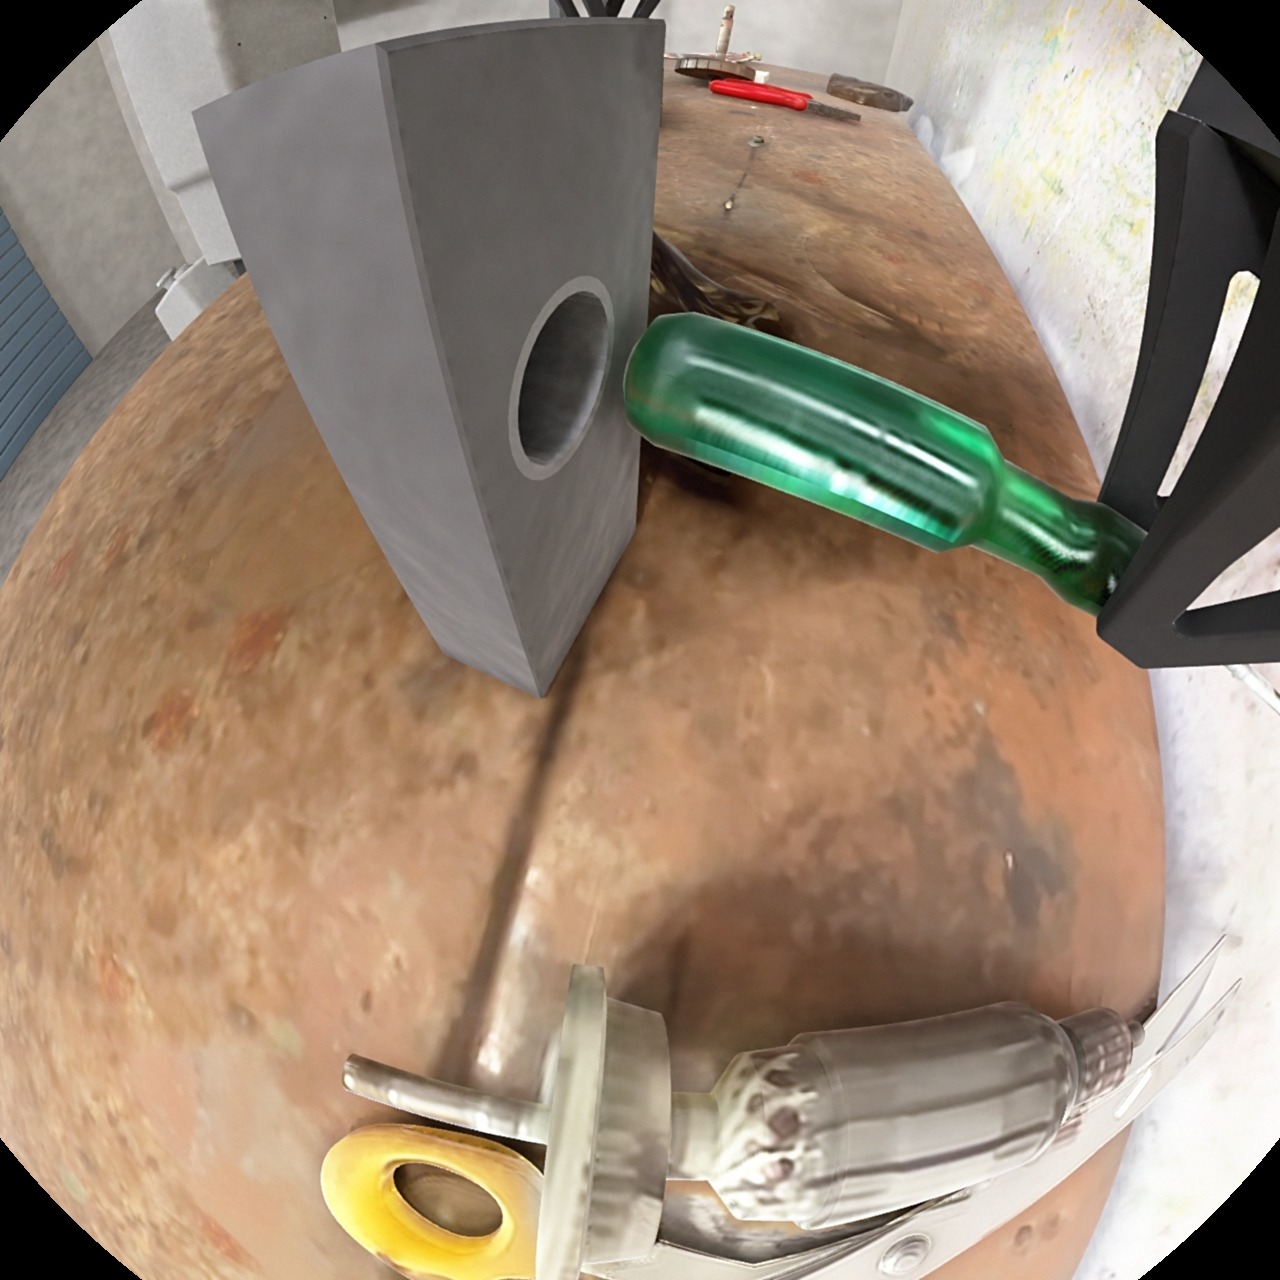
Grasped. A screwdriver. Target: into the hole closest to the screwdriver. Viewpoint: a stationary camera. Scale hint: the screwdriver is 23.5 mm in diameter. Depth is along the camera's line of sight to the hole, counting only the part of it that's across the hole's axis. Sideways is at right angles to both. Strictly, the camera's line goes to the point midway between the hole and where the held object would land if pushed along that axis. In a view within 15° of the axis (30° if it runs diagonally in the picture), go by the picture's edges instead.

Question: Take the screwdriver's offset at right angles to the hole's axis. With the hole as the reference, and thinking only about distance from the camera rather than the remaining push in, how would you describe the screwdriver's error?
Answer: Further from the camera than the target
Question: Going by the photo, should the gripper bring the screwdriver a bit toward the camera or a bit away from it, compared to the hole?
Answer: A bit toward the camera, 17.0 mm.
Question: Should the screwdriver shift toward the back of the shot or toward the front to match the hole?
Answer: Toward the front
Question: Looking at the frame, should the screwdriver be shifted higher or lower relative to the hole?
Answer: Lower
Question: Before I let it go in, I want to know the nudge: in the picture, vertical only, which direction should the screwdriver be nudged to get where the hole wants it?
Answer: Down
